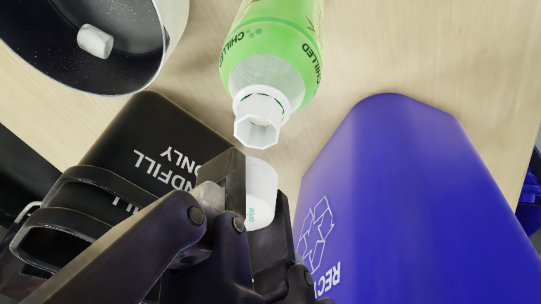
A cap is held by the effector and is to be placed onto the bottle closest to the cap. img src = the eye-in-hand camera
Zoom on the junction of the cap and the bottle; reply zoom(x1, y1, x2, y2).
zoom(170, 80, 310, 220)
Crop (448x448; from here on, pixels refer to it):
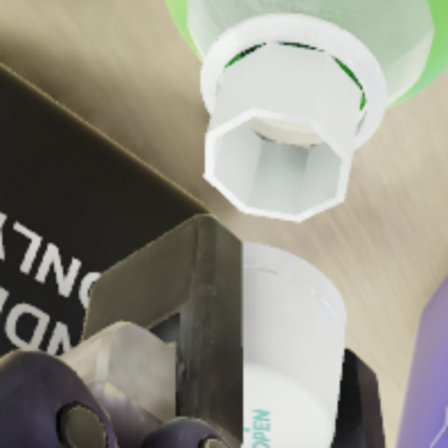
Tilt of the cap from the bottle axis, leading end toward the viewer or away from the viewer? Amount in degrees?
1° away
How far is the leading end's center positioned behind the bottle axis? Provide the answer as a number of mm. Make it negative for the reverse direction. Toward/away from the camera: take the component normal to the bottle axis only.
5
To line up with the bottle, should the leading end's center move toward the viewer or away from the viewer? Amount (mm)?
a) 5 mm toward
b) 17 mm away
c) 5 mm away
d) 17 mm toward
a
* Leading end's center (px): [245, 308]
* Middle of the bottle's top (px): [276, 167]
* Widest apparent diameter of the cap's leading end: 203 px
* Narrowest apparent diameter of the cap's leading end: 126 px
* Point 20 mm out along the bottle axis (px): [255, 261]
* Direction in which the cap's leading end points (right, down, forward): [0.10, -0.72, 0.69]
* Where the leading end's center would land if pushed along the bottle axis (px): [271, 190]
